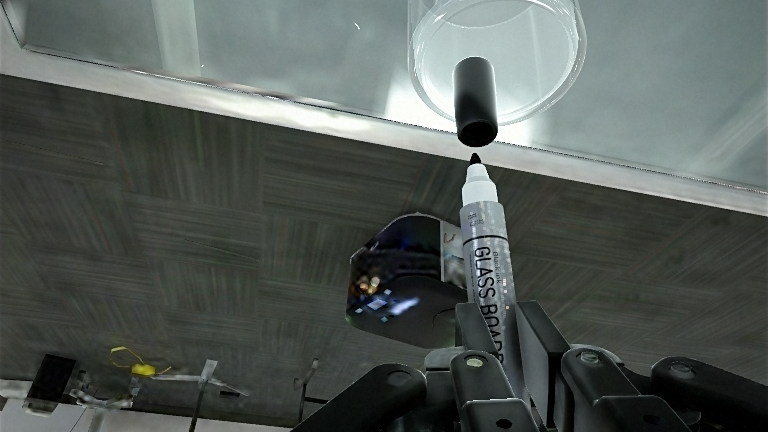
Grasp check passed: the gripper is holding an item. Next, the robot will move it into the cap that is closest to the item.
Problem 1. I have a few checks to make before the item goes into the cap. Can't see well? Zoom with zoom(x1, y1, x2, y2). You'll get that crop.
zoom(410, 70, 560, 220)
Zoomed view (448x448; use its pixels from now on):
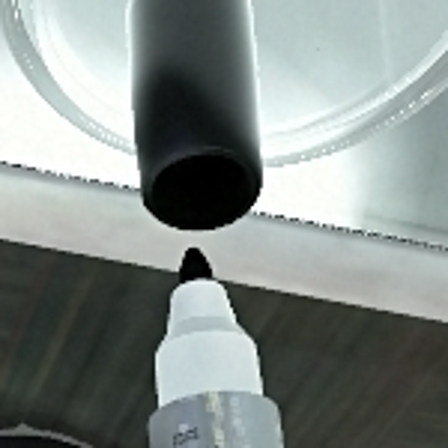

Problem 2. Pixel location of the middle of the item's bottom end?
(192, 249)

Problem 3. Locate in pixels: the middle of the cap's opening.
(201, 191)

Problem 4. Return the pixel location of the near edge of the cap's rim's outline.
(199, 154)

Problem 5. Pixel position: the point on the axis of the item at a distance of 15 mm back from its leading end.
(205, 352)

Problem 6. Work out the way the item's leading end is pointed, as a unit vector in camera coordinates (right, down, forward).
[-0.03, -0.91, 0.42]

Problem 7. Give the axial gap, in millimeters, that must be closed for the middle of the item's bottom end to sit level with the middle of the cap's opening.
11.7 mm

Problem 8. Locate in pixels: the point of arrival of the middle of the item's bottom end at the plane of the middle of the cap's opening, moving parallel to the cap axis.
(188, 184)

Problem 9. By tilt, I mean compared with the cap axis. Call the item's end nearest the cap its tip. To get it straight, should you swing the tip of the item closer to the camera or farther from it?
farther

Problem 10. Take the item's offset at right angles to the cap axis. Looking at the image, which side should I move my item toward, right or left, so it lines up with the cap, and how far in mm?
Right, 1.6 mm

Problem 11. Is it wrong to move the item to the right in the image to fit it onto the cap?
No

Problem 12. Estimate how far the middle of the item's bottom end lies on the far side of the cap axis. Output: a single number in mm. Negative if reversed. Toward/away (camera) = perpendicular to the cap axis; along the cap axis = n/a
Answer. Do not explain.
-1.6

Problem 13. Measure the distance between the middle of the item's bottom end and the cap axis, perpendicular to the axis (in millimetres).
2.3
